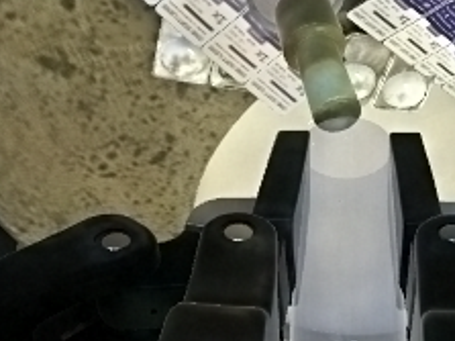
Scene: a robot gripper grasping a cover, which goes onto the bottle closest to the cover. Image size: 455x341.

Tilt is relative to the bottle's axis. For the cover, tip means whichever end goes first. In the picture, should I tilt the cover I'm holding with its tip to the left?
Yes
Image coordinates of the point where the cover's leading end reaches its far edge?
(356, 178)
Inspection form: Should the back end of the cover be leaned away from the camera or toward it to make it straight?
The back end should be leaned 3° away from the camera.
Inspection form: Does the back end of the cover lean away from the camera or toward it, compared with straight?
The back end leans 3° toward the camera.
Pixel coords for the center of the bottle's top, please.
(338, 116)
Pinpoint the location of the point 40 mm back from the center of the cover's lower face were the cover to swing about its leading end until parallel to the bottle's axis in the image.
(398, 295)
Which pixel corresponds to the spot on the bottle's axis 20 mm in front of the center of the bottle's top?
(359, 176)
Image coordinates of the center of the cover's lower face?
(346, 149)
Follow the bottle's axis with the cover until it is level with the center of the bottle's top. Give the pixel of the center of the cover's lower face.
(337, 122)
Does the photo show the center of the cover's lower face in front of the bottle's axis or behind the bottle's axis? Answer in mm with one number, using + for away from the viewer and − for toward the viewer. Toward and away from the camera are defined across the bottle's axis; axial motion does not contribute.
2
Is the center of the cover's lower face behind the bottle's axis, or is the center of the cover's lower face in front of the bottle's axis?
behind
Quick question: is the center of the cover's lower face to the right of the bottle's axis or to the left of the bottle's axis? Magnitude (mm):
left, 1 mm
